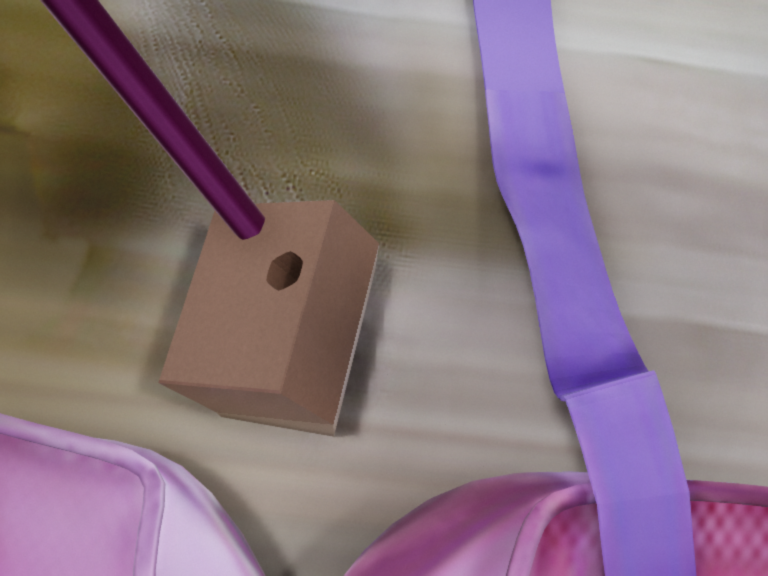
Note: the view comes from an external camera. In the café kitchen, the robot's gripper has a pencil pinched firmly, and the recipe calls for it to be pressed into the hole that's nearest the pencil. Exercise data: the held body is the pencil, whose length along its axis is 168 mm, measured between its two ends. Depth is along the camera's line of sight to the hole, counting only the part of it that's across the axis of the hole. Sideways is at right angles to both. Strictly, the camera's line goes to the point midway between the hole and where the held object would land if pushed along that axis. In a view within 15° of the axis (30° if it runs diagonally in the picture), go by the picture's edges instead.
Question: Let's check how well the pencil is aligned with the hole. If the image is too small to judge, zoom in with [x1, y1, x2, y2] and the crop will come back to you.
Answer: [170, 110, 390, 330]
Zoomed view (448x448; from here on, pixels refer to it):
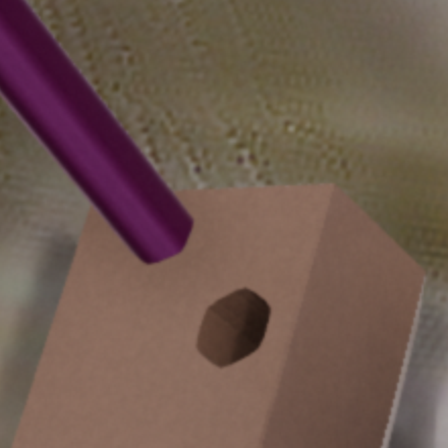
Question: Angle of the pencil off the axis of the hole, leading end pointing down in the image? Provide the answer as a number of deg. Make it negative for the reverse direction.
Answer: +9
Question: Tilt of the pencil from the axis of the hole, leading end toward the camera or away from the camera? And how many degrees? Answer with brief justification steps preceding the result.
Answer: If it were straight, the pencil would be seen about 47° from end-on
It's seen about 46° from end-on
Its tail end leans 47 - 46 = 1° toward the camera, so its leading end points away from the camera
=> 1° away
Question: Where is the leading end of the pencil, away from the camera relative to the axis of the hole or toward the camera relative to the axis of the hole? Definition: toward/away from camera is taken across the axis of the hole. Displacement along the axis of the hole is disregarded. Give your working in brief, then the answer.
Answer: Leading end at (163, 236), hole at (233, 327)
Gap along the axis ≈ 11.5 mm
Pushed straight in, it lands at (219, 281)
Its miss has a component of 39.6 px away from the camera
Scale that way ≈ 6.1 px/mm
Offset = 39.6 / 6.1 = 6.5 mm
=> Away
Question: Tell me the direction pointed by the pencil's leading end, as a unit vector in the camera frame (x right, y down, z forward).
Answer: [0.34, 0.52, 0.78]
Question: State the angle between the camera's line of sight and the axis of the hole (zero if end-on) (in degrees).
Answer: 44
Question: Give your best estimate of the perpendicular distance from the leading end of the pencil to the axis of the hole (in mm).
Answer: 7.2
